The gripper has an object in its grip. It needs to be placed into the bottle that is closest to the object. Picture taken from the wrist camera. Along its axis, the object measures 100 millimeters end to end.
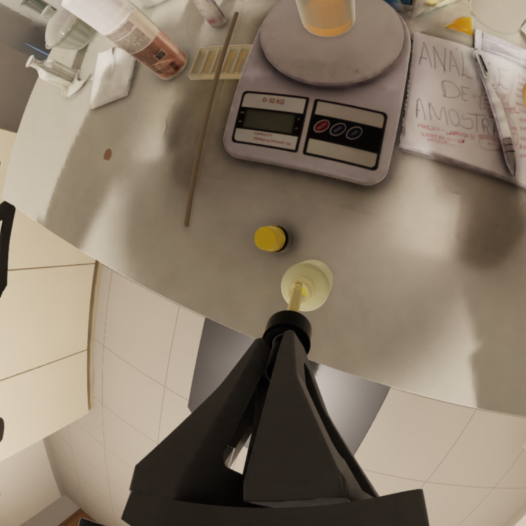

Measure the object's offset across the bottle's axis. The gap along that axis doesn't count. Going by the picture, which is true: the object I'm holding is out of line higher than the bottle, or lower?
higher
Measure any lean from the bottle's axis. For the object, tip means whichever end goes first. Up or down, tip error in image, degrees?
Up 14.6°
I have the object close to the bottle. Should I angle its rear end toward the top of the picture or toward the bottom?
Top
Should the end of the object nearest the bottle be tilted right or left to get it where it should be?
right
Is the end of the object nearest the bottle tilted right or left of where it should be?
left
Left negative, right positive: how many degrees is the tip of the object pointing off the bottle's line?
-6.0°
